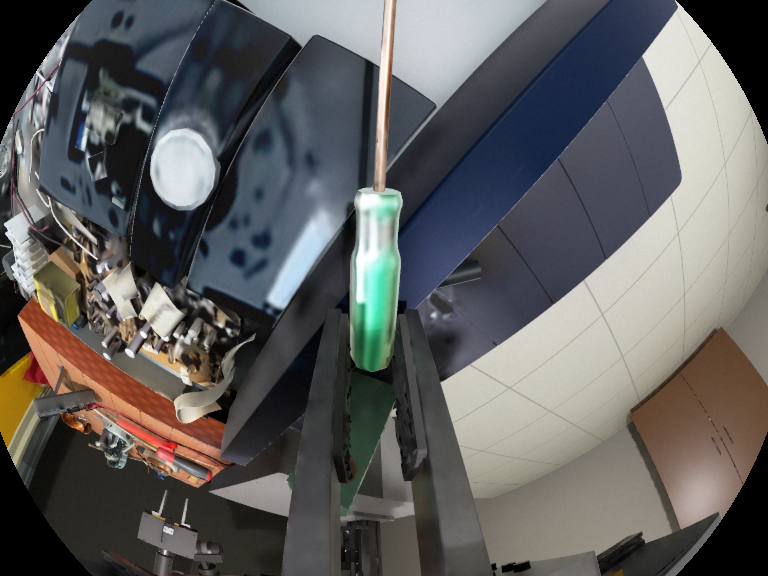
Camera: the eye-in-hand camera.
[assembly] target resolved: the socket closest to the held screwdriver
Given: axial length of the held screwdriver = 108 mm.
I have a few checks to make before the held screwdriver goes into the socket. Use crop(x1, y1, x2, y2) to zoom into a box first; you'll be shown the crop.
crop(220, 210, 540, 530)
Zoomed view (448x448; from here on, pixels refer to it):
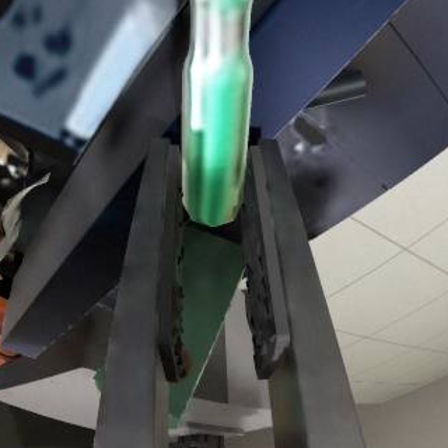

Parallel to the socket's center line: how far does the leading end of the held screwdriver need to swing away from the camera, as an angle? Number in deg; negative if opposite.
3.4

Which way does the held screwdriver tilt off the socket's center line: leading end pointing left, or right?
Right

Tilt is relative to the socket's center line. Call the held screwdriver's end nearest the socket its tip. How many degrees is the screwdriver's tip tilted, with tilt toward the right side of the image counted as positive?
5.9°
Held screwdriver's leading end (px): (212, 209)
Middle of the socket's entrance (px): (170, 362)
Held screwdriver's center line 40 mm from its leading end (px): (218, 51)
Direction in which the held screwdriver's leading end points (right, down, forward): [-0.05, 0.86, 0.50]
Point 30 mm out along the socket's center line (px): (172, 339)
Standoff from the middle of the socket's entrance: 112.5 mm
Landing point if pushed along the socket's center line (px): (182, 363)
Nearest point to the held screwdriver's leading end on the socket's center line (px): (187, 207)
